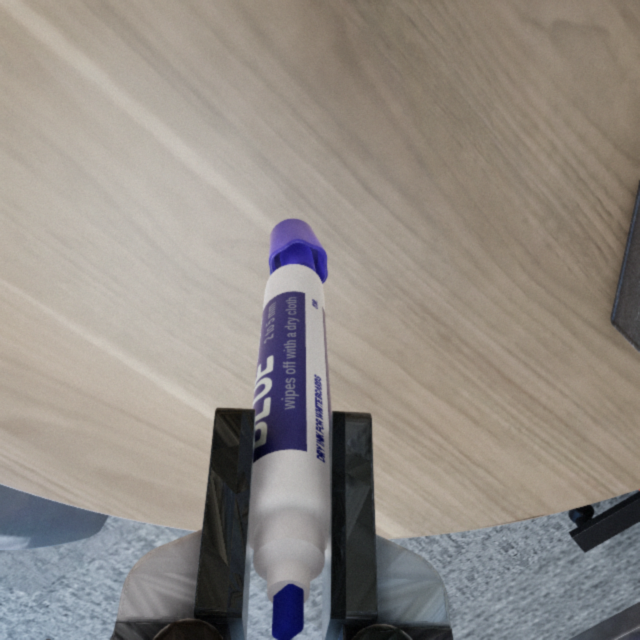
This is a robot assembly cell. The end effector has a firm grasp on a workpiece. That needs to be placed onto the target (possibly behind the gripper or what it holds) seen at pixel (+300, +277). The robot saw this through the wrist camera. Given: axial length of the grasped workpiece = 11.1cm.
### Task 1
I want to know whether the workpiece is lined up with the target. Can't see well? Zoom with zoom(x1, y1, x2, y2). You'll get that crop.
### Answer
zoom(230, 230, 360, 360)
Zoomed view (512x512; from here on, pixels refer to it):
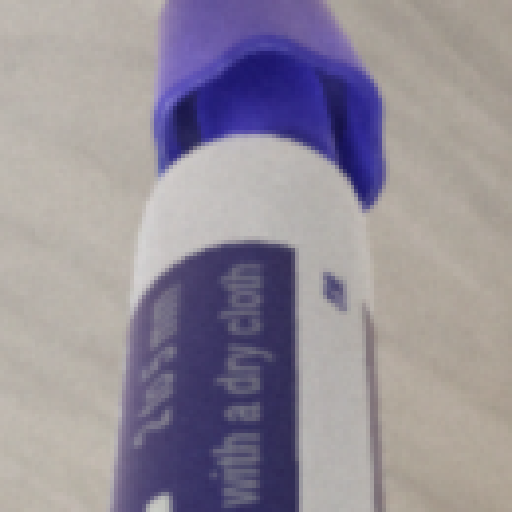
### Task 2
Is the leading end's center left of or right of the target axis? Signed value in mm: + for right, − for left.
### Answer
-2.6
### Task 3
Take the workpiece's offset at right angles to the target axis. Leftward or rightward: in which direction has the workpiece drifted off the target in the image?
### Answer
Leftward
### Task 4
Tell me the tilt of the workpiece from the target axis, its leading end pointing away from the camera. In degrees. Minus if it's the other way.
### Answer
2
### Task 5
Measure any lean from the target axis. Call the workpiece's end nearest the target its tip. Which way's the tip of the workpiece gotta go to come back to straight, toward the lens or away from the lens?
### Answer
Toward
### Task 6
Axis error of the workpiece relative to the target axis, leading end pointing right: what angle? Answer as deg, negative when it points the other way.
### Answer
6
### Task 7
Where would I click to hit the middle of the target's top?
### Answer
(278, 185)
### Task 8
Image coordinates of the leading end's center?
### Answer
(254, 234)
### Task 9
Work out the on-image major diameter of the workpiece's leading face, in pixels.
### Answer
226 px
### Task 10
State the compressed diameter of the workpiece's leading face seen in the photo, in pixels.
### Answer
199 px
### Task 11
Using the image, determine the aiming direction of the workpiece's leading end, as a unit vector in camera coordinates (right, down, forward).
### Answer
[-0.02, -0.51, 0.86]
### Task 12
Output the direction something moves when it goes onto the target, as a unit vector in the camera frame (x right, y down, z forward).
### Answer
[-0.13, -0.51, 0.85]
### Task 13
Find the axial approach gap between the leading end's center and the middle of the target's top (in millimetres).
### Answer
7.4 mm
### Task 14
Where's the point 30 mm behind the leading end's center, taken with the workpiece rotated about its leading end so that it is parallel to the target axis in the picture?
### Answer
(297, 450)
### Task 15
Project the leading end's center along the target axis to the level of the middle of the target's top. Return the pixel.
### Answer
(245, 190)
